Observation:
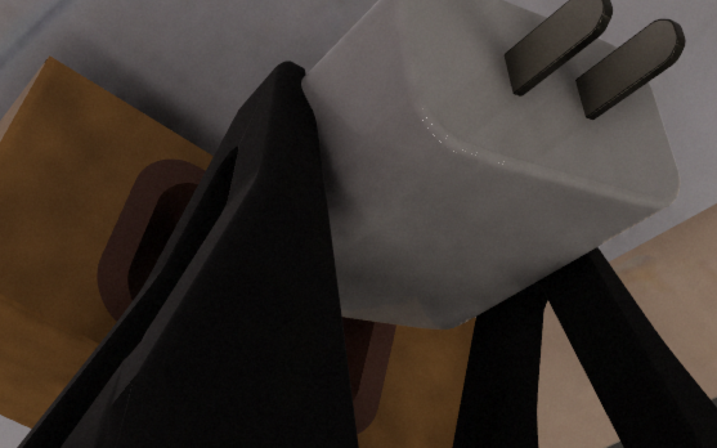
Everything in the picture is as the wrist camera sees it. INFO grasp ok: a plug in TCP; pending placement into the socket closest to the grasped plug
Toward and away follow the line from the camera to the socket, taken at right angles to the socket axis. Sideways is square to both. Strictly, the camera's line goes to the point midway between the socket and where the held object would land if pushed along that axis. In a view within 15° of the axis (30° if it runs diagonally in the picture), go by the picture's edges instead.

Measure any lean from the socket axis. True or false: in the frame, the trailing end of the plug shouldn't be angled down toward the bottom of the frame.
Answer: False

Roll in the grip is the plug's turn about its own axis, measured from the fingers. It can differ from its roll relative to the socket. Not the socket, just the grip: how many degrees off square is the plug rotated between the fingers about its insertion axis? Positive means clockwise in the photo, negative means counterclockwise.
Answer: -13.4°

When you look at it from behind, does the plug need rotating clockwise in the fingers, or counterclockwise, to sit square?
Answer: clockwise

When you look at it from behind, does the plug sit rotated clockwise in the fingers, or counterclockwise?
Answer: counterclockwise

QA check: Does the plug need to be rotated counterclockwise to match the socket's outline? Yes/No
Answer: No

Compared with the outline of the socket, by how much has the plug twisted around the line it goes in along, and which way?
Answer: Anticlockwise, 20.3°.
